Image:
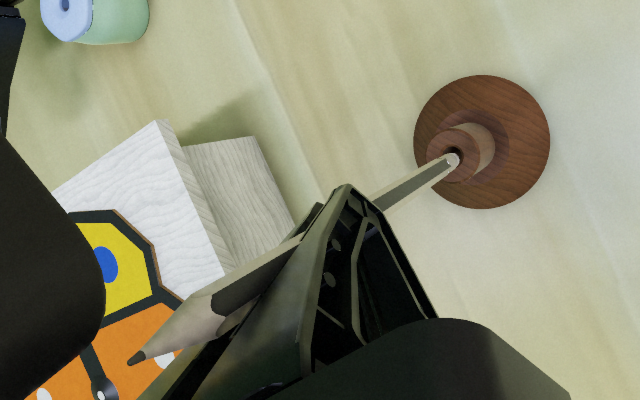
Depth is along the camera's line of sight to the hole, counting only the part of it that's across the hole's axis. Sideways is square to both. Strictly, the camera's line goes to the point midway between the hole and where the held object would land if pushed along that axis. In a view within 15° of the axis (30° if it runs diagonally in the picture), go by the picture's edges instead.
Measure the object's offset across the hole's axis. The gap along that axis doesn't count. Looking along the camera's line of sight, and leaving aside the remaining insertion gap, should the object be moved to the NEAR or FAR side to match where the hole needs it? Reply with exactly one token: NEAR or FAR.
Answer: FAR
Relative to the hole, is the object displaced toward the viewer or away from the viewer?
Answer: Toward the viewer
